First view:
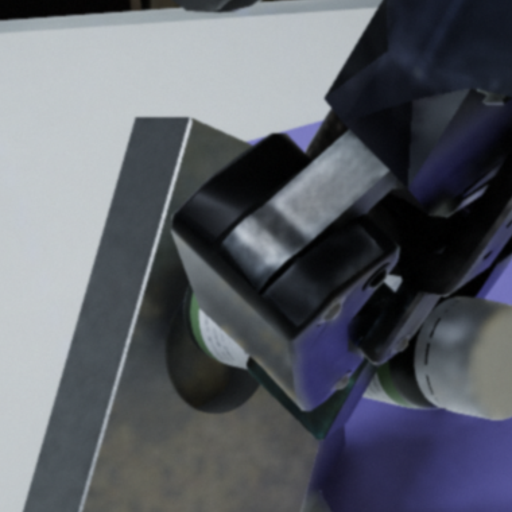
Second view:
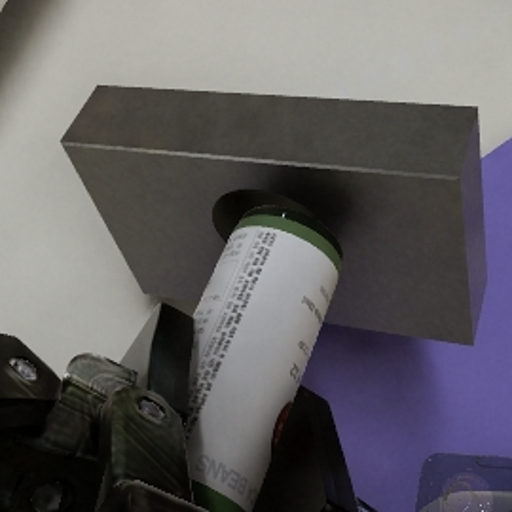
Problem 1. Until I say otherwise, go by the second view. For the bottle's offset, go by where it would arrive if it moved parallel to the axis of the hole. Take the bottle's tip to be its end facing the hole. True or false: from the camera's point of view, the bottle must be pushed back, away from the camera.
True
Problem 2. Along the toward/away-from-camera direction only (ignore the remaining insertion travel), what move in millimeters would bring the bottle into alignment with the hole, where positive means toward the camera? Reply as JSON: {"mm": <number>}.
{"mm": -8.8}
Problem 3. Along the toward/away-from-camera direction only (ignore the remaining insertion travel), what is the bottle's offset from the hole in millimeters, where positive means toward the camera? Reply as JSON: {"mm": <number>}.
{"mm": 8.8}
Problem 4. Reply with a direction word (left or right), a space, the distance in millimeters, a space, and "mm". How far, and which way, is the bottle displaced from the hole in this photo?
right 4.7 mm
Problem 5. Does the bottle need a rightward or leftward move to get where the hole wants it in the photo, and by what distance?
Leftward, 4.7 mm
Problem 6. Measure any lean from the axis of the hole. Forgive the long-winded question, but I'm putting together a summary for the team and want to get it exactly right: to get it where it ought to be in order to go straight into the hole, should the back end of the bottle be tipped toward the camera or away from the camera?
Toward
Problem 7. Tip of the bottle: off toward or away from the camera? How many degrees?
Toward, 5°
